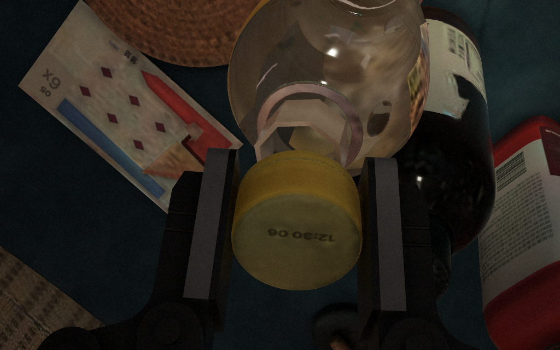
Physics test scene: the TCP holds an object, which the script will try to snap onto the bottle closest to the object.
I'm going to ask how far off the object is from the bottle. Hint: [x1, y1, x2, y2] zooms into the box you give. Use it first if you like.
[200, 70, 440, 310]
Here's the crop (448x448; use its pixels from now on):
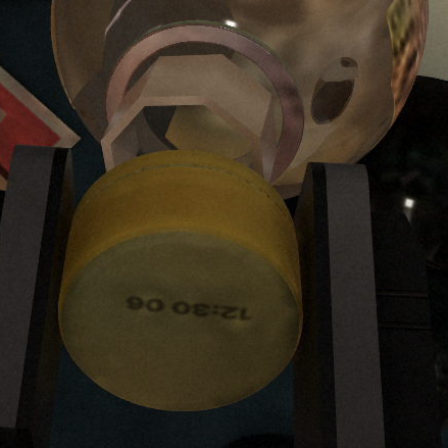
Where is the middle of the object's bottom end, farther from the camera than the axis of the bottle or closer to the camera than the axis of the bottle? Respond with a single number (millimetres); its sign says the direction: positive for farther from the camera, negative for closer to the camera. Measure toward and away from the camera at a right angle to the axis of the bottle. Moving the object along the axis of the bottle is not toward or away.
1.1
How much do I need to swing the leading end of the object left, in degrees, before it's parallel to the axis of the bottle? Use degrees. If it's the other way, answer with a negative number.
-10
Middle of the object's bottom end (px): [182, 243]
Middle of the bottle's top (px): [183, 168]
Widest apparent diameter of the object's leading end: 226 px
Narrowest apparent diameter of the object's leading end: 179 px
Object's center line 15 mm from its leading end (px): [179, 317]
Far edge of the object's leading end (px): [153, 324]
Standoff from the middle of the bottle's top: 15.4 mm
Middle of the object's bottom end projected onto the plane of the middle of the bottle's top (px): [202, 182]
